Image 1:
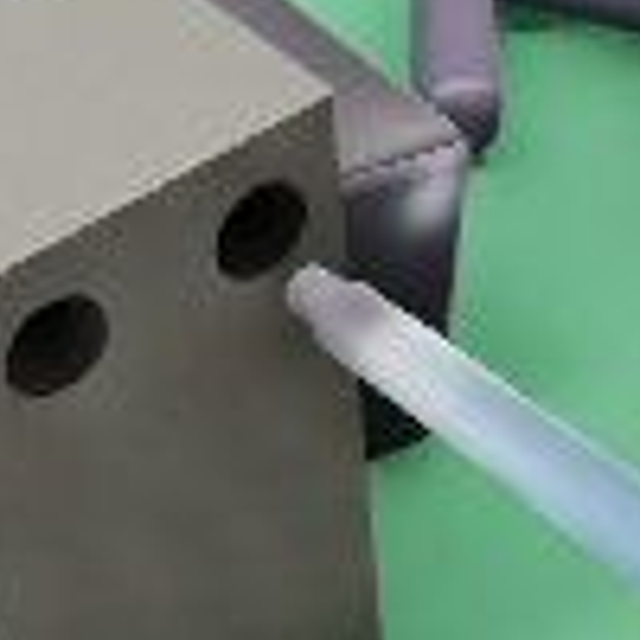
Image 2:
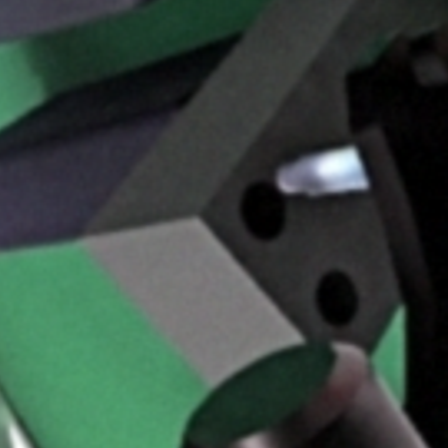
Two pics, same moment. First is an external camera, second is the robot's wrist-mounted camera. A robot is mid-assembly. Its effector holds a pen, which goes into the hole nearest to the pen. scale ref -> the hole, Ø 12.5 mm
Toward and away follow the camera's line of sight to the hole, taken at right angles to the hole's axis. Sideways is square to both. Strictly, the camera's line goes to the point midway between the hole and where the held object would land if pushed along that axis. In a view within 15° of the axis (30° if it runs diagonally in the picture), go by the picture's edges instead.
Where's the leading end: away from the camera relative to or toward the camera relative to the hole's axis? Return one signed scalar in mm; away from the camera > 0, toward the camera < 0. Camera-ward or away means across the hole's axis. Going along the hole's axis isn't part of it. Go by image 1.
7.0
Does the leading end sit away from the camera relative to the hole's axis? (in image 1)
yes
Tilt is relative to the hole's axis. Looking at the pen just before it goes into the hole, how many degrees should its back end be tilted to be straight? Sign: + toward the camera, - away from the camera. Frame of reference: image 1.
-4.8°
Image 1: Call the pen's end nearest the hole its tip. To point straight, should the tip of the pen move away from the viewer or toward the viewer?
toward
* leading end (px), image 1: (306, 288)
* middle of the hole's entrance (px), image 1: (261, 231)
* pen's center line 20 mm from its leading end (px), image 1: (422, 373)
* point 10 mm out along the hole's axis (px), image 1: (317, 277)
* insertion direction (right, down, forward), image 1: [-0.60, -0.50, 0.63]
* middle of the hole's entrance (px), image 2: (263, 211)
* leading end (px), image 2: (288, 177)
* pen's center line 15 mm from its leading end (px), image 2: (336, 170)
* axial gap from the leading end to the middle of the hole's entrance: 4.4 mm
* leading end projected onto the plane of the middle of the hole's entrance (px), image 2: (273, 181)
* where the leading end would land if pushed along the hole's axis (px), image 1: (282, 268)
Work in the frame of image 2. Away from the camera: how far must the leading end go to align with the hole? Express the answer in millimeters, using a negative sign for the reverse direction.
-4.5
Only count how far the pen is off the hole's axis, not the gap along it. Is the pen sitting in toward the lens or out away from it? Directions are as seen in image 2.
out
